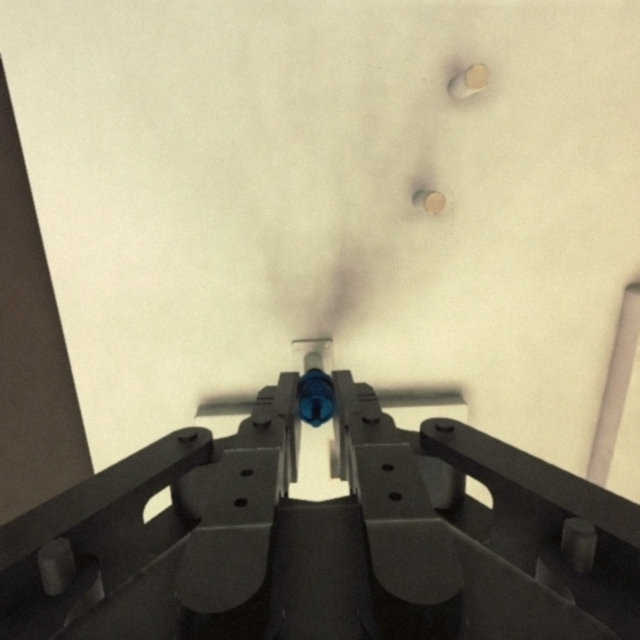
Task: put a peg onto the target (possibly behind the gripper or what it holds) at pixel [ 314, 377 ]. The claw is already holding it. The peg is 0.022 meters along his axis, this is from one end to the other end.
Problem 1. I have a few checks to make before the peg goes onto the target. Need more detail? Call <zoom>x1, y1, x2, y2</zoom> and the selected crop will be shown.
<zoom>260, 340, 360, 440</zoom>
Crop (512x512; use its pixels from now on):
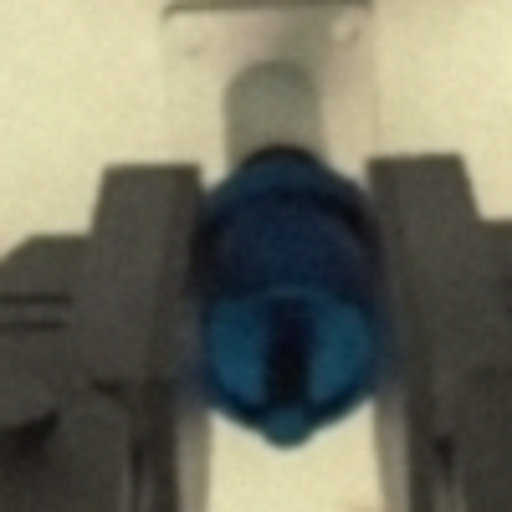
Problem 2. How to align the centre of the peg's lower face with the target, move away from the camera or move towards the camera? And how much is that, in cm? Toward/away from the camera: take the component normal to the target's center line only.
Towards, 0.20 cm
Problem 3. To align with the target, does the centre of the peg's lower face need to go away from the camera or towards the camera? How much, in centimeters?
Towards, 0.20 cm
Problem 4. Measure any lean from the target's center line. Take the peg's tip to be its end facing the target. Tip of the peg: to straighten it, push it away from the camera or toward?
Away
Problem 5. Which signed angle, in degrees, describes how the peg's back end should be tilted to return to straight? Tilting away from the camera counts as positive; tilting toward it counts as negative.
-9°
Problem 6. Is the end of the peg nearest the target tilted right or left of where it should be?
right
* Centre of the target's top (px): (280, 190)
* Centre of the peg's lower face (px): (287, 232)
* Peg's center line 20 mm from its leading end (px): (289, 410)
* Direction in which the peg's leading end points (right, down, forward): [-0.02, -0.46, 0.89]
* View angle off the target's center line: 26°
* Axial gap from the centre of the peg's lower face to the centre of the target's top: 0.31 cm
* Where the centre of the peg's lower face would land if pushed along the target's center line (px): (285, 213)
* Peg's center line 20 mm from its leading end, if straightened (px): (297, 372)
